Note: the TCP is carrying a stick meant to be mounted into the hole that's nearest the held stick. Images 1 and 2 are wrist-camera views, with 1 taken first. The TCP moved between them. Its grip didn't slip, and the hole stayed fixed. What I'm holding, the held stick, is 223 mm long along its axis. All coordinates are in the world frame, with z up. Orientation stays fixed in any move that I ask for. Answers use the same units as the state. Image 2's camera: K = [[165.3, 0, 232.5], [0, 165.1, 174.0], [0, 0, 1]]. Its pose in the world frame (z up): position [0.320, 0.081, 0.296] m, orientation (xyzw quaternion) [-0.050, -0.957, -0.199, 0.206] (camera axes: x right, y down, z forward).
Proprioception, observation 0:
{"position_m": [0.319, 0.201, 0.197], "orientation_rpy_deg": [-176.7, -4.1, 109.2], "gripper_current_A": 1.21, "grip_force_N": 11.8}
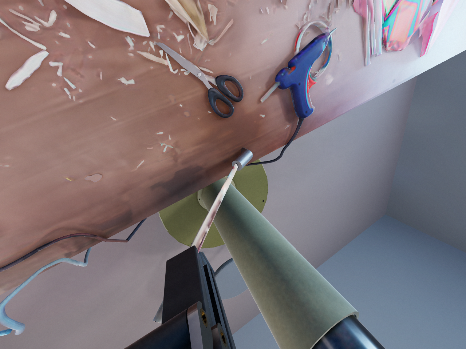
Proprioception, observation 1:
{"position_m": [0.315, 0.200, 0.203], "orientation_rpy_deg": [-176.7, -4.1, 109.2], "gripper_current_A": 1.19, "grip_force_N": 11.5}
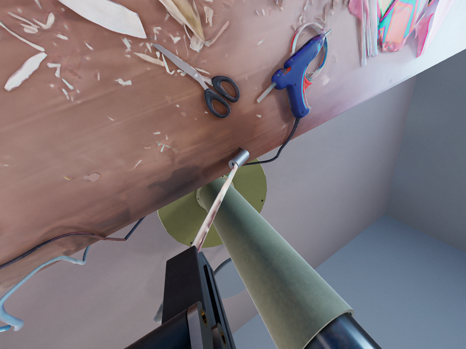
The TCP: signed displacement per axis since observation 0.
[-0.004, -0.001, 0.006]
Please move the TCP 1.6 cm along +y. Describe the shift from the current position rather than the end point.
[0.000, 0.016, 0.000]
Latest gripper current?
1.19 A
